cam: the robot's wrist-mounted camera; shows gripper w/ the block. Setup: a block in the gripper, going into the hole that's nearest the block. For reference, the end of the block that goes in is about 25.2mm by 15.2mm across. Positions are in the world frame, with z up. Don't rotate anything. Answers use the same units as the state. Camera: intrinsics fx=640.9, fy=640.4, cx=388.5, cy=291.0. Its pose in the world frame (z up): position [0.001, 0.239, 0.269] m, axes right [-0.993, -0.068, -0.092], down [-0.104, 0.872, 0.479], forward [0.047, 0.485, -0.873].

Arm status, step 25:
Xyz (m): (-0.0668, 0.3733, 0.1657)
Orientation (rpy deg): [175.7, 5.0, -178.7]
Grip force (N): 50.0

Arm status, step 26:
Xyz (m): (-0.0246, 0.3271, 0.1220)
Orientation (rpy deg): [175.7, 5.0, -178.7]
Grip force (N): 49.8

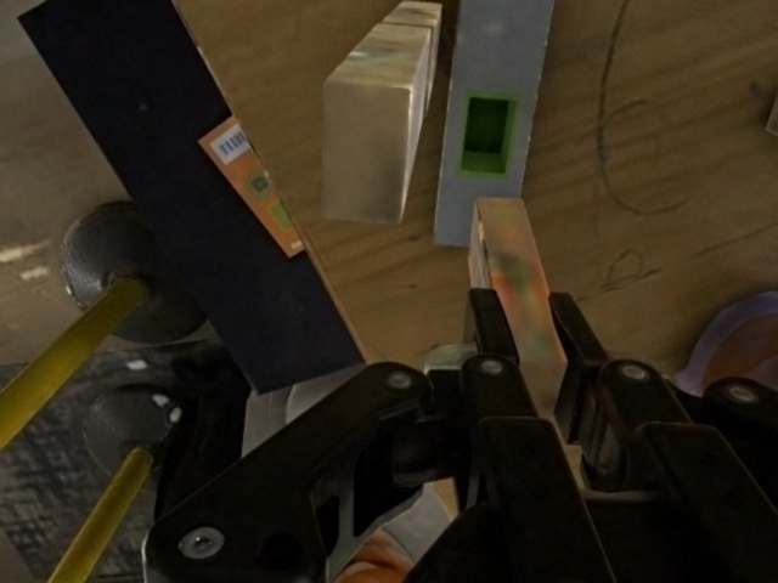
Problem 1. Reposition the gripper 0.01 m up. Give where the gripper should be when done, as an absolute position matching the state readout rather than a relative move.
(-0.0246, 0.3271, 0.1320)

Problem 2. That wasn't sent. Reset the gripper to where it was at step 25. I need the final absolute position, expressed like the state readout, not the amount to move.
(-0.0668, 0.3733, 0.1657)
